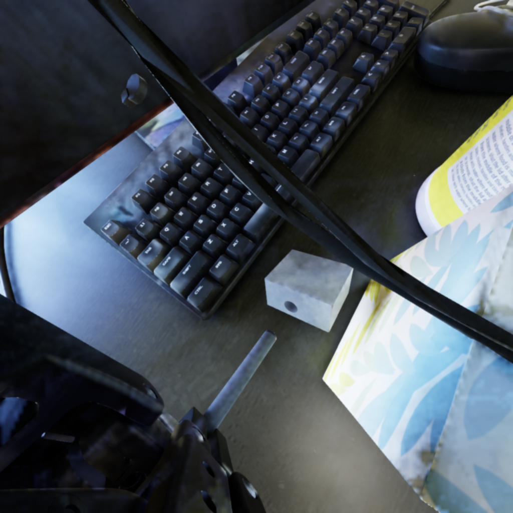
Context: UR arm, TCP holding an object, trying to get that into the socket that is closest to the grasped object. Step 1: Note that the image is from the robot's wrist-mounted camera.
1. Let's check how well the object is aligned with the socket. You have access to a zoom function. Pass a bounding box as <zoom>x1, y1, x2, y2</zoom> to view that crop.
<zoom>210, 260, 320, 370</zoom>
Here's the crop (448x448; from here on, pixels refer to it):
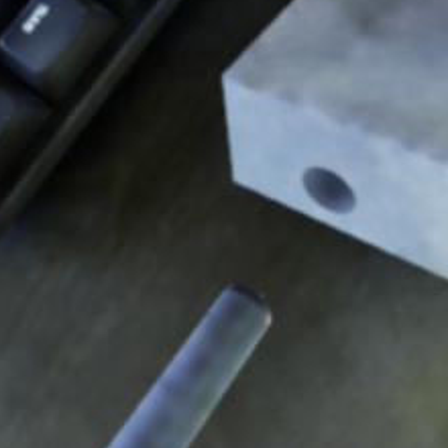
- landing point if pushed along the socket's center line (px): (319, 205)
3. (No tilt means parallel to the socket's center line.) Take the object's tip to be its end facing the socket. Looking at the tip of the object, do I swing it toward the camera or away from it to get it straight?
Toward
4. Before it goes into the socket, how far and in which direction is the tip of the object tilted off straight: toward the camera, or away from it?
4.0° away from the camera
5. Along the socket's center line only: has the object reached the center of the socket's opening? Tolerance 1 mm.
no
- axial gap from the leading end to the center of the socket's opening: 20.8 mm
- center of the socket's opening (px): (328, 190)
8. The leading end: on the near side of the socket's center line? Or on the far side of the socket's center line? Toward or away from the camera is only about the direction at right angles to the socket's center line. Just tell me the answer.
far side
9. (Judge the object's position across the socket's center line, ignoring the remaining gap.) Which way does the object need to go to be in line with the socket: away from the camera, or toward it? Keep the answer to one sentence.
It needs to go toward the camera.
